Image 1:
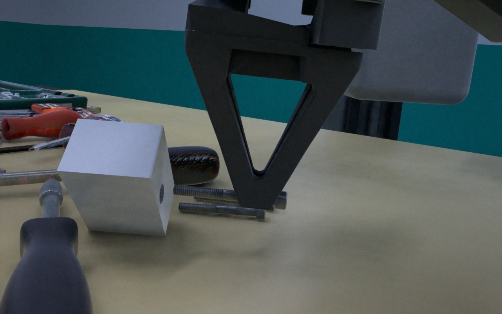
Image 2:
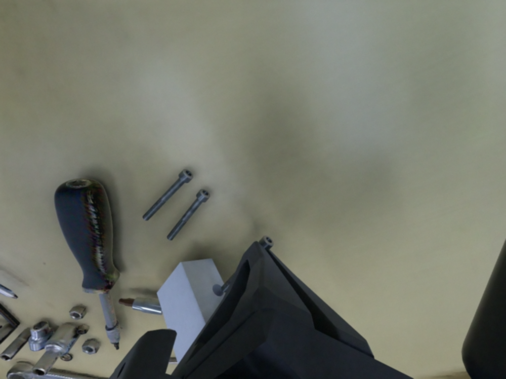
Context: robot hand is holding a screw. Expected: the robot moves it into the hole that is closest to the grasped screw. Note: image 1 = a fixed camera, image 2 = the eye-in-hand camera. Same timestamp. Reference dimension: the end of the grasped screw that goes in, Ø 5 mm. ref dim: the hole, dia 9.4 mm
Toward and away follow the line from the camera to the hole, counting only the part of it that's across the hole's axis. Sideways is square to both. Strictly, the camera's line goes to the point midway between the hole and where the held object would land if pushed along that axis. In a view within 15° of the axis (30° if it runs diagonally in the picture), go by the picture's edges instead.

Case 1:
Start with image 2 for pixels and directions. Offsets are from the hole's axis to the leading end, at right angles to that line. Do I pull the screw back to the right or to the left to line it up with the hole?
left
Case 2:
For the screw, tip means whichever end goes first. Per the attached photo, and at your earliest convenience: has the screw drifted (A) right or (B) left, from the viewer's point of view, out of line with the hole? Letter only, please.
A
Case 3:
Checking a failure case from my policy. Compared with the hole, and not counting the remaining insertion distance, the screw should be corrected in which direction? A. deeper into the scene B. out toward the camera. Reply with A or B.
A
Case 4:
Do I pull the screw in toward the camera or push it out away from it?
Push it out away from the camera, 1.9 mm.
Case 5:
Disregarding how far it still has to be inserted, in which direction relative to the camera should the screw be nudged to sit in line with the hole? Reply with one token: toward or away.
away
